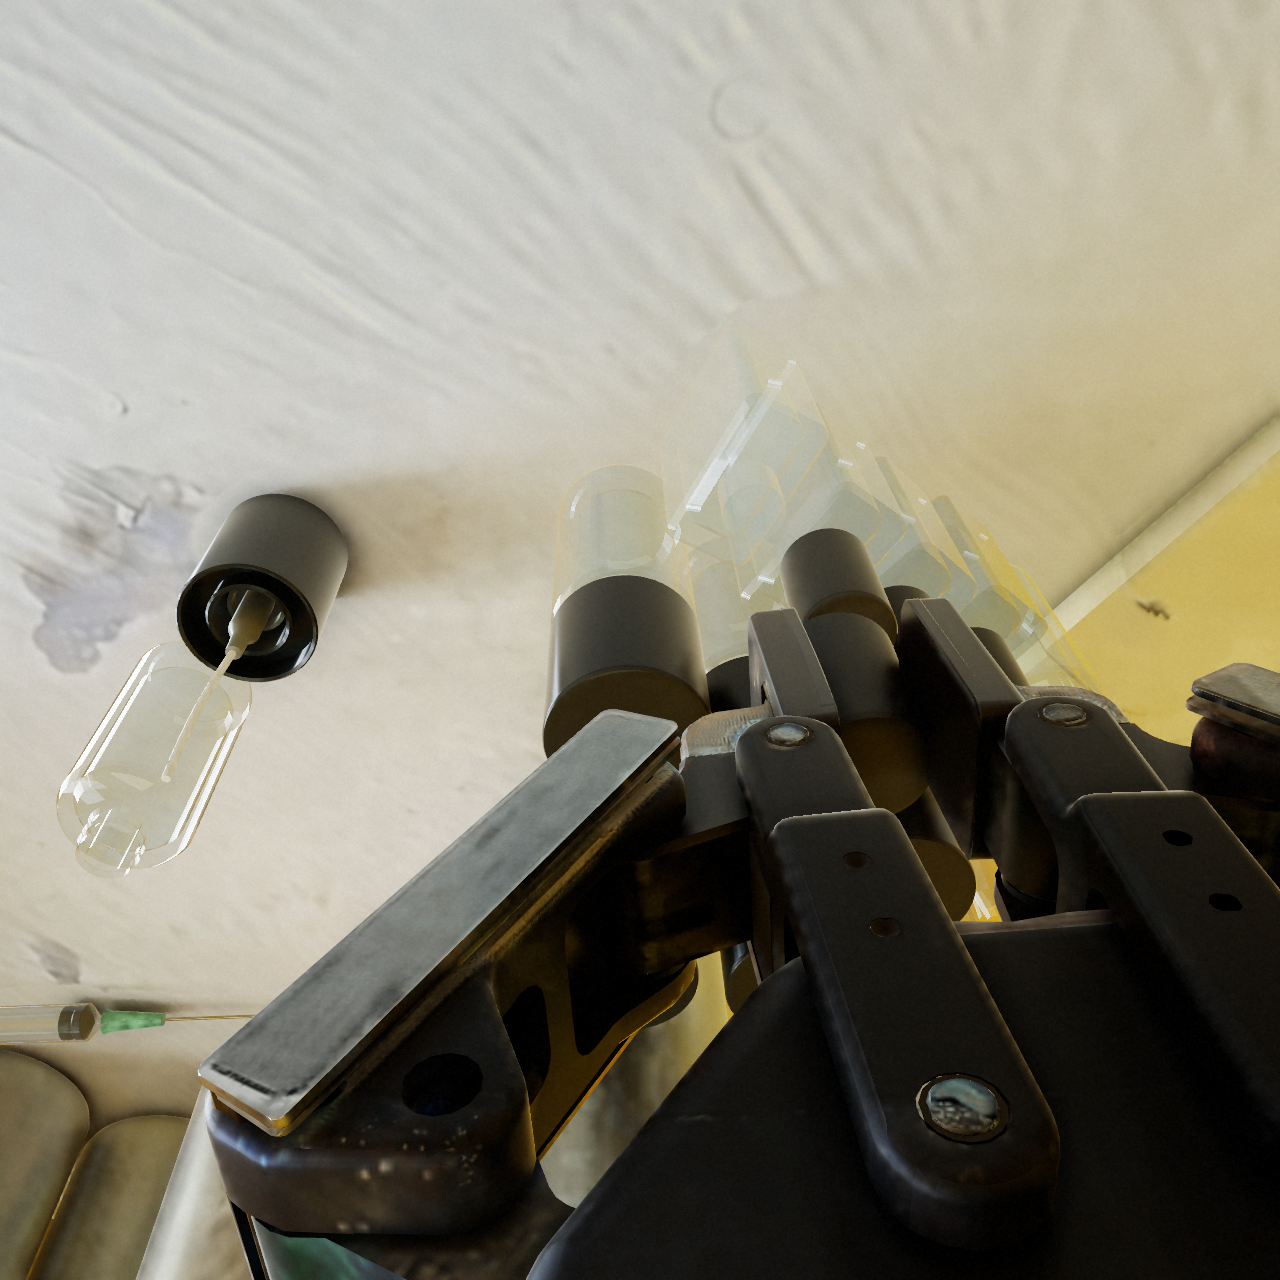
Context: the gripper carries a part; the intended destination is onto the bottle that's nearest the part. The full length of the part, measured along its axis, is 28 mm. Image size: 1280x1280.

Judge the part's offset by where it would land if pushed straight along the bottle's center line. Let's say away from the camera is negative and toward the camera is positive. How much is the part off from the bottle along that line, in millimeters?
-5.0 mm

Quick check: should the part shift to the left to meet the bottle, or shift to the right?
It should shift to the left.

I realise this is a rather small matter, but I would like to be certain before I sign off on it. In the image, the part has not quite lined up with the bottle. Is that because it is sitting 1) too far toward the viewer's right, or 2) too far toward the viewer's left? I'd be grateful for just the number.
1
